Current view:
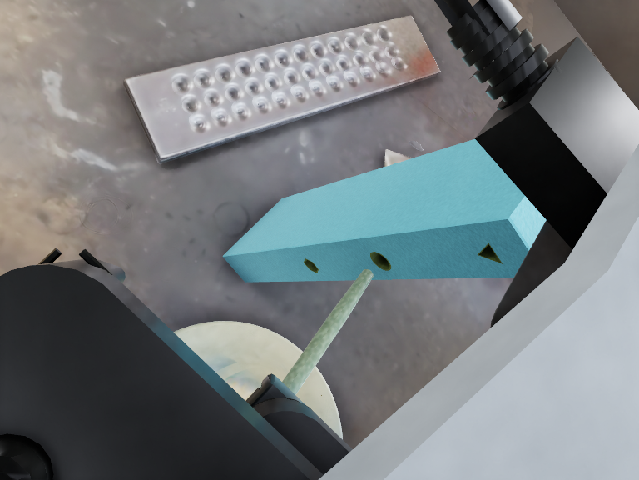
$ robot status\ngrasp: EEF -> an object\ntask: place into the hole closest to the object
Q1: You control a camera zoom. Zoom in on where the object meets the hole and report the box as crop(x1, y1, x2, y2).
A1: crop(300, 240, 400, 340)
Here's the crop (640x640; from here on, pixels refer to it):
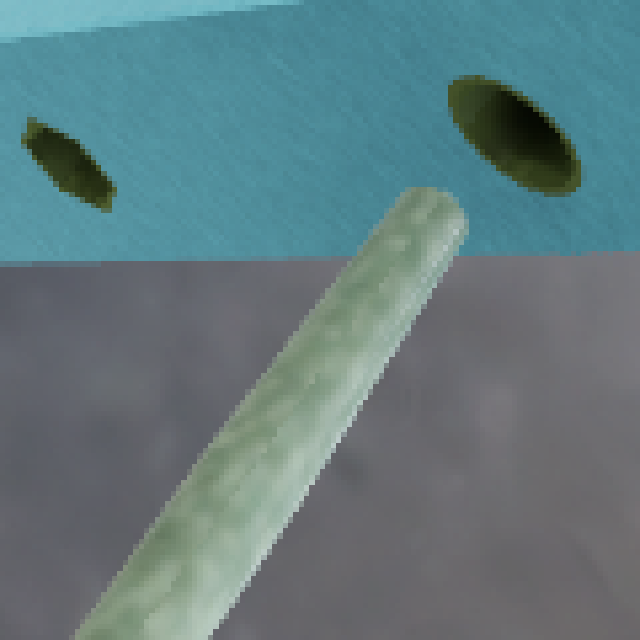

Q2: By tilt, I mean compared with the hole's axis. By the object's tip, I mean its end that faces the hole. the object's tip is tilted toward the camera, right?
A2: no

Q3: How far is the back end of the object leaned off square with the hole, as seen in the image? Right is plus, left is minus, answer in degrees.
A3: 4°

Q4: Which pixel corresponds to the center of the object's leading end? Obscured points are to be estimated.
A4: (441, 203)

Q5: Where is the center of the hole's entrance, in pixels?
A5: (514, 136)

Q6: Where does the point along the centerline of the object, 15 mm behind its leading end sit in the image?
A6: (310, 393)

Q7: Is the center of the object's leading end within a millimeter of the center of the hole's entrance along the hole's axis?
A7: no

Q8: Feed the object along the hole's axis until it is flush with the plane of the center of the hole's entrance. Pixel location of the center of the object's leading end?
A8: (501, 133)

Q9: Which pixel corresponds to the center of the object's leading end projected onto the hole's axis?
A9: (454, 207)
